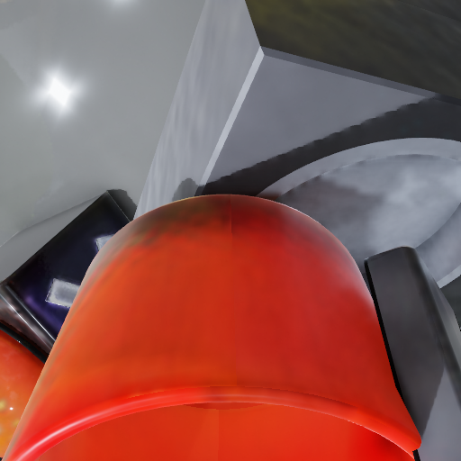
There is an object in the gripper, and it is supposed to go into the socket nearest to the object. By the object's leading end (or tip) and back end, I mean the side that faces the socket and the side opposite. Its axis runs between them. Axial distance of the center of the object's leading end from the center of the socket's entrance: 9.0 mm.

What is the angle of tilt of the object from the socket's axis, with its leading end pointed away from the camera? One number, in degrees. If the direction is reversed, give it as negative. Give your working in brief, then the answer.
If it were straight, the object would be seen about 61° from end-on
It's seen about 41° from end-on
Its back end leans 61 - 41 = 20° towards the camera, so its leading end points away from the camera
Answer: +20

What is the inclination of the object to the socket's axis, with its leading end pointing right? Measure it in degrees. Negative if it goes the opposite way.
+2
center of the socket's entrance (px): [358, 254]
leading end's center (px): [223, 311]
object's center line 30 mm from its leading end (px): [224, 450]
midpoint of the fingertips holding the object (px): [234, 325]
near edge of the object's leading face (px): [181, 194]
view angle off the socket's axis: 58°
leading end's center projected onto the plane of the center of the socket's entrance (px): [216, 273]
